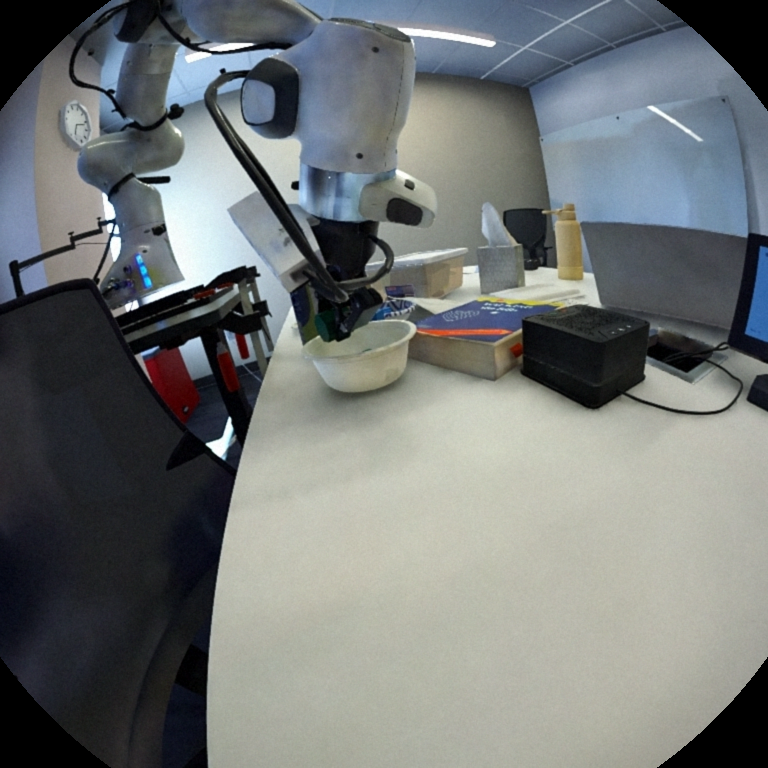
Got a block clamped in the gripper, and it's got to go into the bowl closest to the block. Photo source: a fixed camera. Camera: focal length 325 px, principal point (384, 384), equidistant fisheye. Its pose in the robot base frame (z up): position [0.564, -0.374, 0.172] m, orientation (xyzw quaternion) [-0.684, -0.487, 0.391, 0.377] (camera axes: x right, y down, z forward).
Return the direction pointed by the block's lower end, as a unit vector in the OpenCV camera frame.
[0.28, 0.88, 0.39]
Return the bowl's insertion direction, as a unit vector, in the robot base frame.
[0.00, 0.00, -1.00]
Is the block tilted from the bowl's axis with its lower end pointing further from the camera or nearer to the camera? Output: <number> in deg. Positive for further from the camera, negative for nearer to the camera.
-2
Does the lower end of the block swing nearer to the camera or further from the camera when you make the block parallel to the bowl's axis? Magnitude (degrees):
2 degrees further
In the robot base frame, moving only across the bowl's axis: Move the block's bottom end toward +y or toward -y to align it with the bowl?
+y
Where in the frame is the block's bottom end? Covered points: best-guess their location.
(339, 336)
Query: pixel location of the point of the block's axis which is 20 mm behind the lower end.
(334, 322)
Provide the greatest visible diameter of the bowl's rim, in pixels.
106
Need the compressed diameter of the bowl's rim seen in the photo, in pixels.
28
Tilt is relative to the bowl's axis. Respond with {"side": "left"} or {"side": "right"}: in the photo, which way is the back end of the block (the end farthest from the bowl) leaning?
{"side": "left"}
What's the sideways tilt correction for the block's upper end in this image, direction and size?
Right, 6°
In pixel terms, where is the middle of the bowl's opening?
(357, 336)
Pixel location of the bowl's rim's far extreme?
(354, 325)
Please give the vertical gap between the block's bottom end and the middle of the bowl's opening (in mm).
4.9
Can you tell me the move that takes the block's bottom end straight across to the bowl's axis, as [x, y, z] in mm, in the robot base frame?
[5.3, 24.0, 0.0]
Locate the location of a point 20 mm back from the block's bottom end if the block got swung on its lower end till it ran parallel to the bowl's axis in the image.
(335, 322)
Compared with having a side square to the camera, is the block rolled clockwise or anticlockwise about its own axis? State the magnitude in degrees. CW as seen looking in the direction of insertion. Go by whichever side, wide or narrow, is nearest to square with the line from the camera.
22 degrees anticlockwise
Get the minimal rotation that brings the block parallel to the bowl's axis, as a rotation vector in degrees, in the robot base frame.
[-6, 2, 0]
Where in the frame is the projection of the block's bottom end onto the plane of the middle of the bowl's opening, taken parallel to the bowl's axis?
(339, 339)
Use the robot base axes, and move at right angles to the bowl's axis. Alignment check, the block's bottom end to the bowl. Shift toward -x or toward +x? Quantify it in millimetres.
Unclear from this view: probably between 4.0 mm -x and 16.0 mm +x. I'd look again from closer, or from another side.
